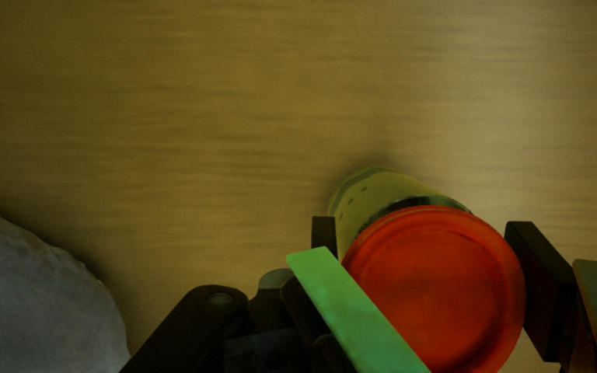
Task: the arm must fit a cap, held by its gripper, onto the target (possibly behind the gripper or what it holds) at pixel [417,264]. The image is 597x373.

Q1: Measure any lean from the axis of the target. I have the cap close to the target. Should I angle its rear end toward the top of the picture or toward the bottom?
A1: Bottom

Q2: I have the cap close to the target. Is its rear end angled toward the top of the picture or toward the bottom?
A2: Top

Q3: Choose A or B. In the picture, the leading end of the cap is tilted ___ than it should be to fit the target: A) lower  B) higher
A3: A

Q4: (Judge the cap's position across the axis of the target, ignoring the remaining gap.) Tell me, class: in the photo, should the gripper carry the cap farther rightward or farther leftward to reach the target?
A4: It should carry it farther rightward.

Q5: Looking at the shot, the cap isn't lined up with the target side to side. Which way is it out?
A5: Left

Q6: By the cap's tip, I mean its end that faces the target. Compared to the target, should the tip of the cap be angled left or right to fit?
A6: Left.

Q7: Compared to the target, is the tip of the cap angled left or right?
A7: Right.

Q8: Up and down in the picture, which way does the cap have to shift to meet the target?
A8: Up
